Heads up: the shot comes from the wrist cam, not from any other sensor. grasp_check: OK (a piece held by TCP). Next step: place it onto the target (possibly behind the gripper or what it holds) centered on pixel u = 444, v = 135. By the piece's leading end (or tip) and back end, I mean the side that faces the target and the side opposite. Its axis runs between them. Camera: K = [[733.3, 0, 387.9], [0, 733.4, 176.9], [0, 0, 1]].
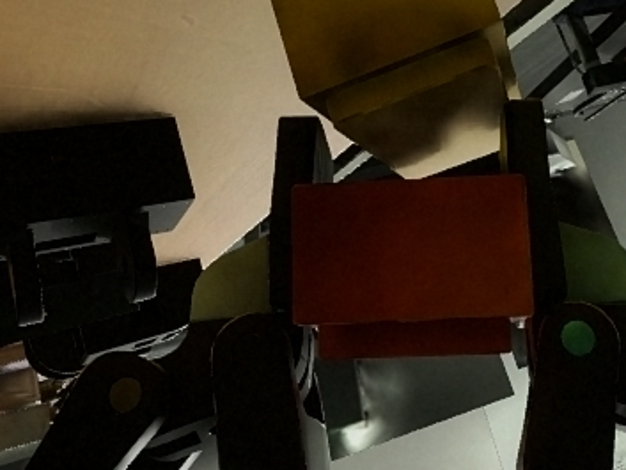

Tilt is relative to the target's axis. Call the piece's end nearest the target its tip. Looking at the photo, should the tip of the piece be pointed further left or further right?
It should be pointed further left.

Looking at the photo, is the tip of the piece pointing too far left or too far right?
It's pointing too far right.

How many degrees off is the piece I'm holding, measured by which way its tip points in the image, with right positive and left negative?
15°

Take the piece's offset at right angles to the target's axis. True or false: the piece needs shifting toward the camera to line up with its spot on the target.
False

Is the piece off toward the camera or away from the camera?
toward the camera

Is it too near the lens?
Yes

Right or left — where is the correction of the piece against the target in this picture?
Right
